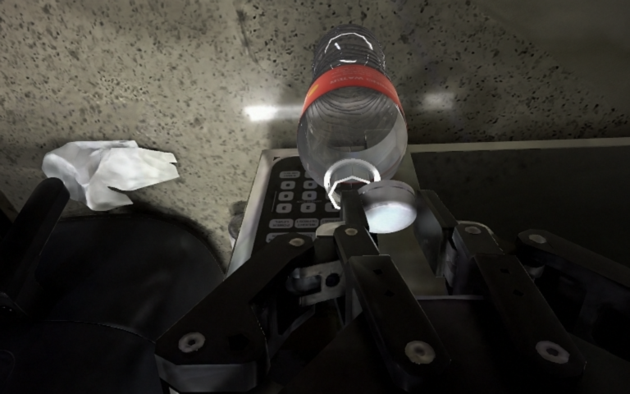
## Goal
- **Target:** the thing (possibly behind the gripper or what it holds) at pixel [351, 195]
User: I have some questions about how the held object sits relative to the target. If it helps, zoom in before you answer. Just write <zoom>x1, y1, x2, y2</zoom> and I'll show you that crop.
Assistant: <zoom>290, 100, 500, 310</zoom>
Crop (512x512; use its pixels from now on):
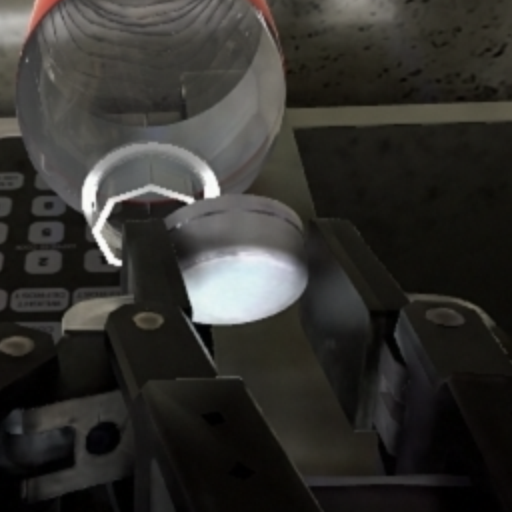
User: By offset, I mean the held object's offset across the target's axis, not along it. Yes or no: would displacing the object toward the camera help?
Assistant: No
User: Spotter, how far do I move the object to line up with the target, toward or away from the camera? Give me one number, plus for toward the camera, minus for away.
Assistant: -5.0 mm
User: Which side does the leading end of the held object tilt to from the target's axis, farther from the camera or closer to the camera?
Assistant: closer
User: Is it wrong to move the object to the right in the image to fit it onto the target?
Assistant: Yes
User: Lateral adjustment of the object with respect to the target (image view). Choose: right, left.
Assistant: Left
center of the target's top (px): [150, 231]
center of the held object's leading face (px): [226, 237]
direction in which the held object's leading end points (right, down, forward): [-0.02, -0.83, 0.56]
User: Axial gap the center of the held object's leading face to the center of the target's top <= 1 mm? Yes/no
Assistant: no
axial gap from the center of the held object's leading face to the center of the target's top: 1.00 cm
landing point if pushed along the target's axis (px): [221, 205]
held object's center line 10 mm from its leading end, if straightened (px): [231, 272]
